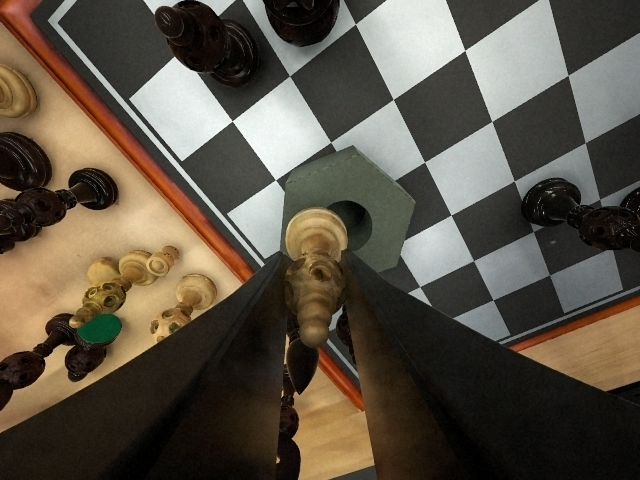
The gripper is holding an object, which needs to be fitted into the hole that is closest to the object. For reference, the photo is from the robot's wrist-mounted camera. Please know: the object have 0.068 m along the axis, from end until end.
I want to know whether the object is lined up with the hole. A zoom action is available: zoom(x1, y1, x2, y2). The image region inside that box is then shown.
zoom(130, 170, 390, 430)
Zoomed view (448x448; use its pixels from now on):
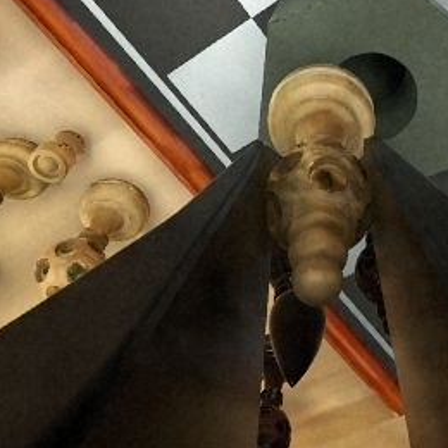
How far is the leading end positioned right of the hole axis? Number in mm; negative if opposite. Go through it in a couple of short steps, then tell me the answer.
Leading end at (322, 112), hole at (370, 99)
Gap along the axis ≈ 15.9 mm
Pushed straight in, it lands at (324, 90)
Its miss has a component of 45.6 px left
Scale that way ≈ 3.31 px/mm
Offset = 45.6 / 3.31 = 13.8 mm
=> -13.8
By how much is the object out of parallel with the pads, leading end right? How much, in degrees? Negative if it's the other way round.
2
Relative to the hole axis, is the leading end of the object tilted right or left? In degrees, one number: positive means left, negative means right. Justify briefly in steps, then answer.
Leading end at (322, 112)
50 mm back along its center line: (317, 227)
If it were straight, that would be at (314, 228)
The difference has a component of 2.6 px right
At about 5.63 px/mm, that's 2.6 / 5.63 = 0.5 mm
Its rear end leans asin(0.5 / 50) = 1° that way, so its leading end points left
=> 1
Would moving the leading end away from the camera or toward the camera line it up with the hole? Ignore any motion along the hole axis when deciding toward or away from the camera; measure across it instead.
Away
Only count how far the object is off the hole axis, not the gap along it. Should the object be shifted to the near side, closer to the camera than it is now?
No
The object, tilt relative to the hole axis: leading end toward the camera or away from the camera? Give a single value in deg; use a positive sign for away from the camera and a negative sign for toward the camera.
0
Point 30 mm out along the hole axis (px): (377, 147)
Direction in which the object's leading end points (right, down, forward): [0.01, -0.43, 0.90]
